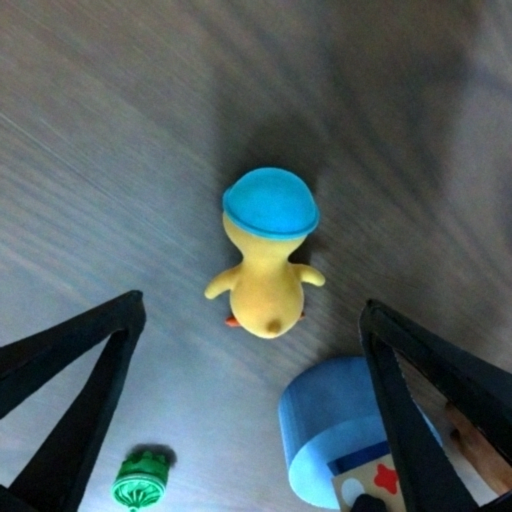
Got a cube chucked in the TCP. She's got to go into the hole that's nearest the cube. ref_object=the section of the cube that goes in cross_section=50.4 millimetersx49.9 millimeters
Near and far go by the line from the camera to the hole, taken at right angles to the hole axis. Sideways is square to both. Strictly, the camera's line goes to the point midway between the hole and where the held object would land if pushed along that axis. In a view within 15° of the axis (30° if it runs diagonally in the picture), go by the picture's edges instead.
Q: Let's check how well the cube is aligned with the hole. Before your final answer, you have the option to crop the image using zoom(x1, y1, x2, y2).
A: zoom(300, 382, 430, 512)
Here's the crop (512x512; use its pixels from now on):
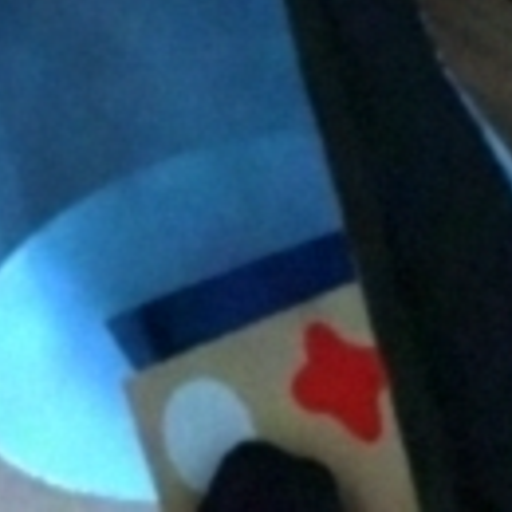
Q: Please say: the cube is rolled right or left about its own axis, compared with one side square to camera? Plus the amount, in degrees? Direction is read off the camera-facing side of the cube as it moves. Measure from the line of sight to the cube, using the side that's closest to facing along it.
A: left, 3 degrees
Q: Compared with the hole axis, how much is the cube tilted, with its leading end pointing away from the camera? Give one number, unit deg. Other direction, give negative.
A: 1
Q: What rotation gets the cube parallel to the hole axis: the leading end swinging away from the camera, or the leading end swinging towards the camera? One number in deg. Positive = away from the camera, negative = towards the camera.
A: -1
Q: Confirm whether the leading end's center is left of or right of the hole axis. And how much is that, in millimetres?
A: left, 1 mm
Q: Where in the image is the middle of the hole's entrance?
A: [259, 338]
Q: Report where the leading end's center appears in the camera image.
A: [274, 388]
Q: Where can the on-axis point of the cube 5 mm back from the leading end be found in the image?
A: [288, 420]
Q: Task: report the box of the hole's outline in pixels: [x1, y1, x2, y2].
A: [98, 225, 410, 438]
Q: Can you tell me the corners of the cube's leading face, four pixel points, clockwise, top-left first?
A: [117, 374], [360, 270], [420, 402], [197, 494]
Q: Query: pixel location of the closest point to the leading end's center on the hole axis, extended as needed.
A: [278, 386]
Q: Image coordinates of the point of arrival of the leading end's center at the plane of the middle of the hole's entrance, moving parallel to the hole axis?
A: [255, 341]
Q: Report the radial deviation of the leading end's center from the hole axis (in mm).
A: 1 mm
